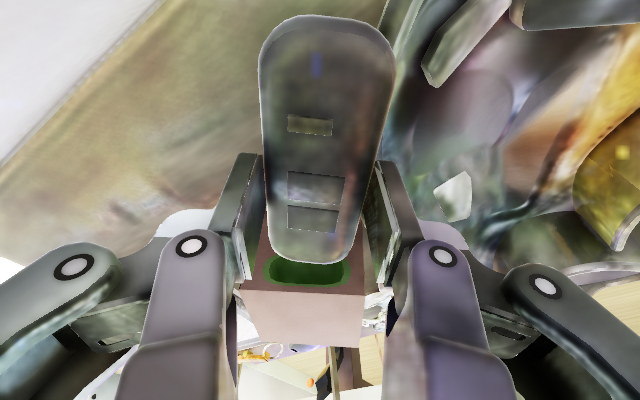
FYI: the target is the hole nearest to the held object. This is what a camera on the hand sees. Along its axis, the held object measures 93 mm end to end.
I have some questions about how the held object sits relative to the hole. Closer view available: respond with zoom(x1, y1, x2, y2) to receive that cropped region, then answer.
zoom(160, 0, 550, 390)
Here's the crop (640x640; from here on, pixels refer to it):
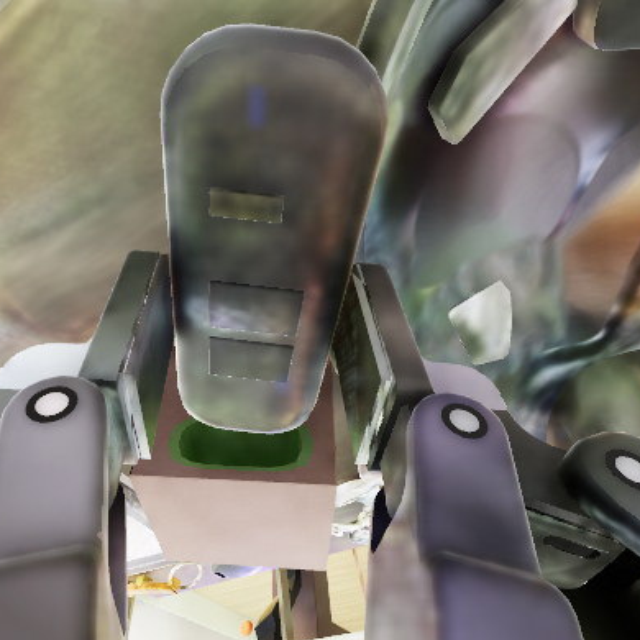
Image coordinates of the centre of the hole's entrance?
[240, 443]
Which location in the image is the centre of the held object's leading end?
[244, 419]
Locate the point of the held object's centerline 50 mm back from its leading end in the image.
[258, 276]
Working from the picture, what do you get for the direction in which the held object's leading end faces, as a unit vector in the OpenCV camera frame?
[-0.08, 0.72, 0.69]
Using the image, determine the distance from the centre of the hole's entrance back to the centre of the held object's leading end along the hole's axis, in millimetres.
15.2 mm
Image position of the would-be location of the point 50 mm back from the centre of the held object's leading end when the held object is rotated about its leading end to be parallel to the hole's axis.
[229, 272]
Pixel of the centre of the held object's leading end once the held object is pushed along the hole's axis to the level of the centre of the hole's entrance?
[248, 450]
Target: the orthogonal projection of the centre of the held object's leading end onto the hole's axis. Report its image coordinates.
[236, 412]
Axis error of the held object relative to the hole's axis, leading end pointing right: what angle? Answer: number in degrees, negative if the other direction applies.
-6.7
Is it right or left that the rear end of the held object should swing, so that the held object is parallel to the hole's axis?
left
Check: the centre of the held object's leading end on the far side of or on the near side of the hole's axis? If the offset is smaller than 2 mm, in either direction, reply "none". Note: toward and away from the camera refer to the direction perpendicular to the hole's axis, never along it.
near side
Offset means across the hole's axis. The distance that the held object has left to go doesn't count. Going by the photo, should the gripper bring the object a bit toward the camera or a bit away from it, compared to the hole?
A bit away from the camera, 2.6 mm.
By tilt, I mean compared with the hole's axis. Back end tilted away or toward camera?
toward
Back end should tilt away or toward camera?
away
